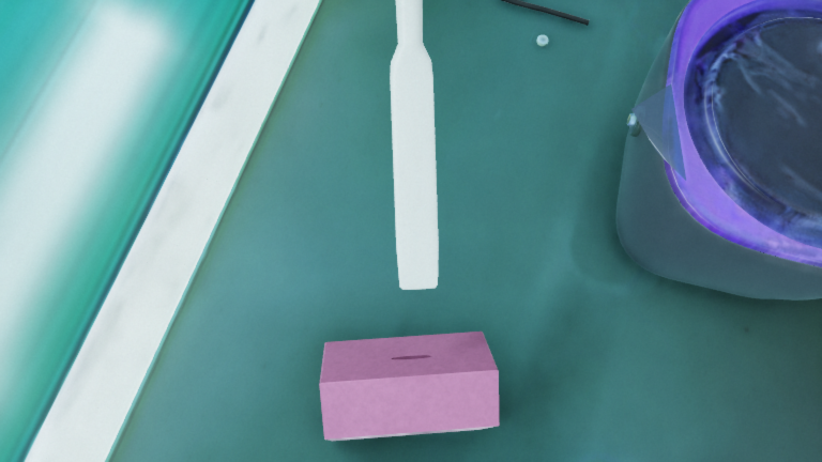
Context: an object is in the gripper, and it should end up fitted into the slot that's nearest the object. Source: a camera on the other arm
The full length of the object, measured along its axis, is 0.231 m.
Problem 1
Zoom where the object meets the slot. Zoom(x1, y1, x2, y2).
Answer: zoom(240, 90, 560, 410)
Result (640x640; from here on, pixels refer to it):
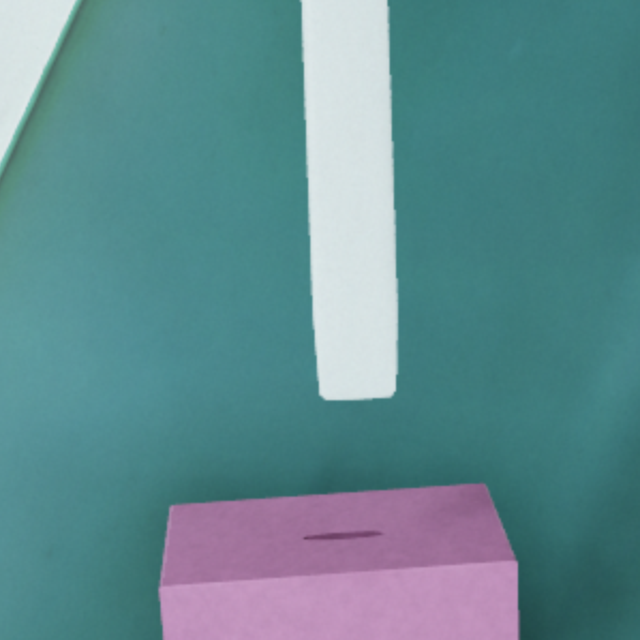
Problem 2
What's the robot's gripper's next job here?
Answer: Move the object 4.7 mm to the left and 5.0 mm away from the viewer. Then guide it straight in.
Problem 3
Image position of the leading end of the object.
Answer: [358, 398]
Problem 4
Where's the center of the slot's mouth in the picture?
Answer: [343, 535]
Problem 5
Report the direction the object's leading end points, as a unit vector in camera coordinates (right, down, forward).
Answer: [0.04, 0.95, 0.30]
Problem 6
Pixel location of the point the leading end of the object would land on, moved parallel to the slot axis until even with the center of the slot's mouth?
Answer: [364, 544]
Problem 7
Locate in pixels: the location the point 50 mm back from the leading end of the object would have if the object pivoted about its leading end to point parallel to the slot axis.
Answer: [348, 172]
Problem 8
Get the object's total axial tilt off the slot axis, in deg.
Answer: 1°
